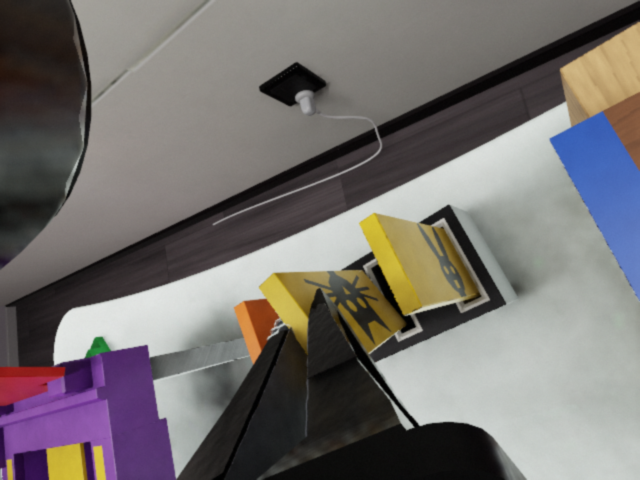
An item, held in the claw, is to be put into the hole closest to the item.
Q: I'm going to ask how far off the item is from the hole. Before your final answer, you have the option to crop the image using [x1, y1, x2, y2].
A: [180, 120, 540, 480]
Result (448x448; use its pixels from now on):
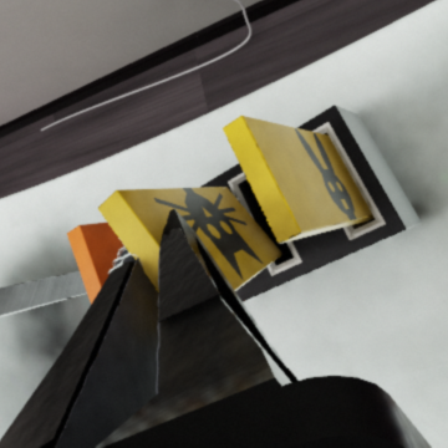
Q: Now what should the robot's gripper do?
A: Swing the item's tail end 2° up in the image and 13° away from the camera, pivoting on its leading end. Turn it 13° clockwise, as seen from its tail end. Shift the item 0.001 m up in the image and 0.005 m toward the camera. Then slide it straight in.
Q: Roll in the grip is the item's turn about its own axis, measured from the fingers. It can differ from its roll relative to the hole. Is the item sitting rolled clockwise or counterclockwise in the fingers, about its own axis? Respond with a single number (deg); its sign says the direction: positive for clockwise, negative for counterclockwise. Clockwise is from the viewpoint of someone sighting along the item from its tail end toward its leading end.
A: -13
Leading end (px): [247, 224]
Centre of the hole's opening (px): [262, 219]
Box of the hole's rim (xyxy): [232, 171, 296, 269]
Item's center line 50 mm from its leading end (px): [207, 237]
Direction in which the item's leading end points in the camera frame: [0.37, 0.06, 0.93]
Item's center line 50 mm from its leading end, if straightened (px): [175, 236]
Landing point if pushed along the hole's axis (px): [252, 223]
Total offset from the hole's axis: 0.005 m
